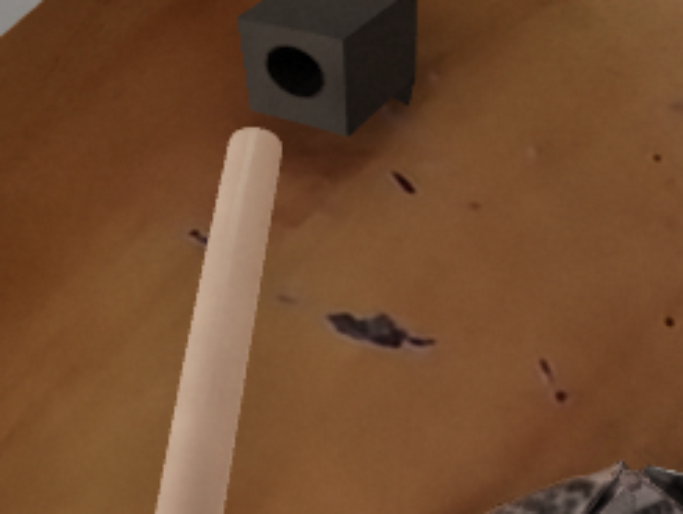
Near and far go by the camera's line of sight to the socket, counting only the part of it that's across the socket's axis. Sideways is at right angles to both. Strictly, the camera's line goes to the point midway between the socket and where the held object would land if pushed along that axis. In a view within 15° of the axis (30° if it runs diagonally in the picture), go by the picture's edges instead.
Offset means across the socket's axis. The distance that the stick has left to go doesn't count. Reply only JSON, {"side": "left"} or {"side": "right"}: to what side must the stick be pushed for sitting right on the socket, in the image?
{"side": "left"}

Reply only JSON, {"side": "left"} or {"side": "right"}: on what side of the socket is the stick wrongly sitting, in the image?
{"side": "right"}

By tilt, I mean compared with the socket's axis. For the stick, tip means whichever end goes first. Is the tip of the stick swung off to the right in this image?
No.

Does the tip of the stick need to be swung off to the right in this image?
Yes.

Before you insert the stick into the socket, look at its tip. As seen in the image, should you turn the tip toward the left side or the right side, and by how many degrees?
The right side, 24 degrees
